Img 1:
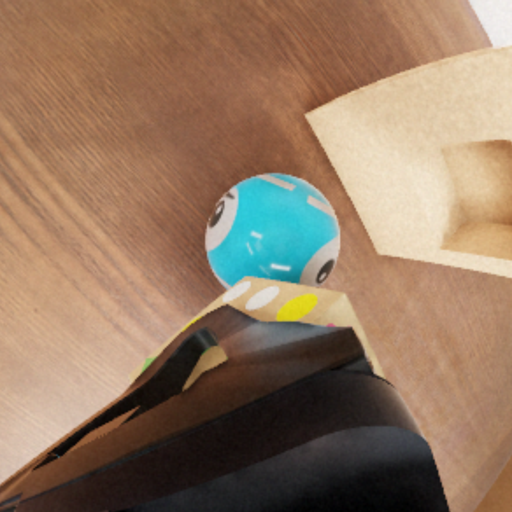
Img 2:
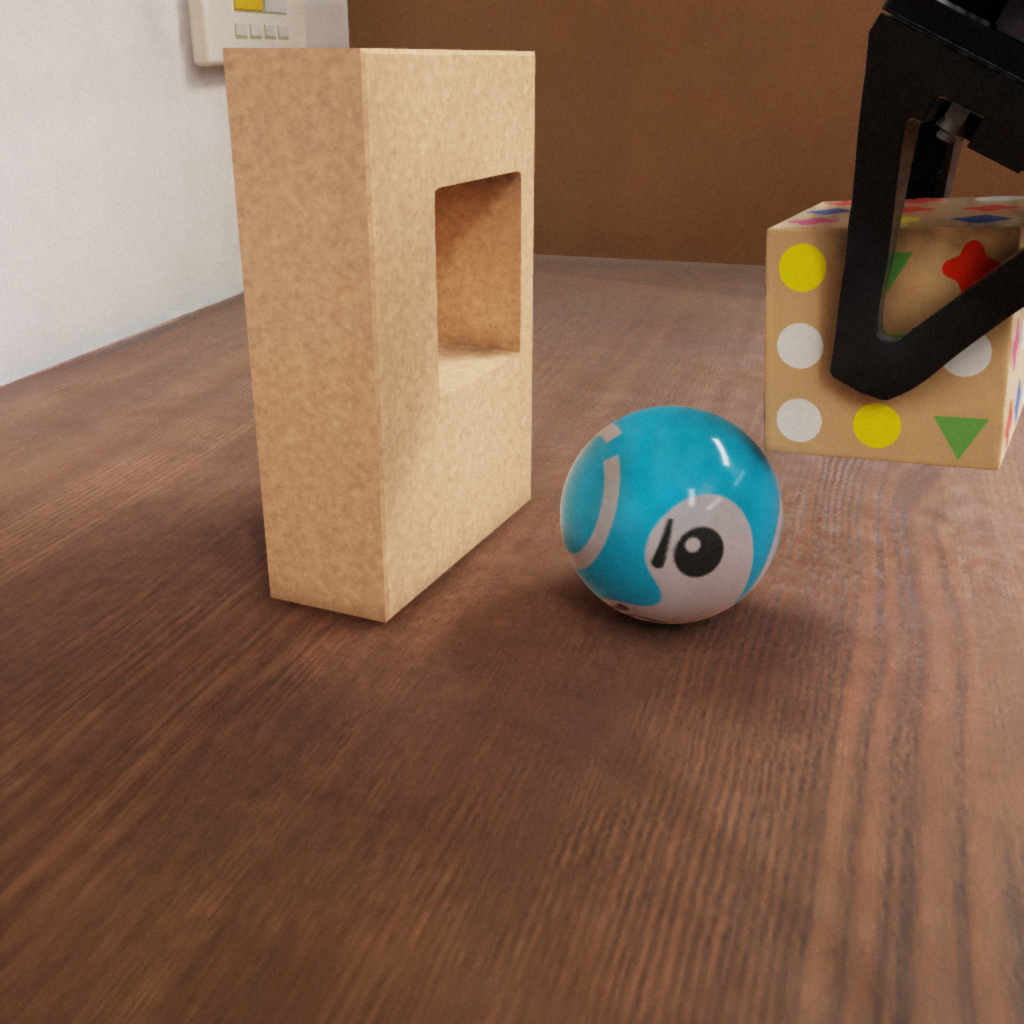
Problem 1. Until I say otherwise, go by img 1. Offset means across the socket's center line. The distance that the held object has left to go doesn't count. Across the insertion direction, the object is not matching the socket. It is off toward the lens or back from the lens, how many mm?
Back from the lens, 5 mm.
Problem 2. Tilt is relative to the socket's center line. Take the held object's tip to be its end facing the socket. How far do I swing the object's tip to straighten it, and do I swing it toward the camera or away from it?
6.3°, toward the camera
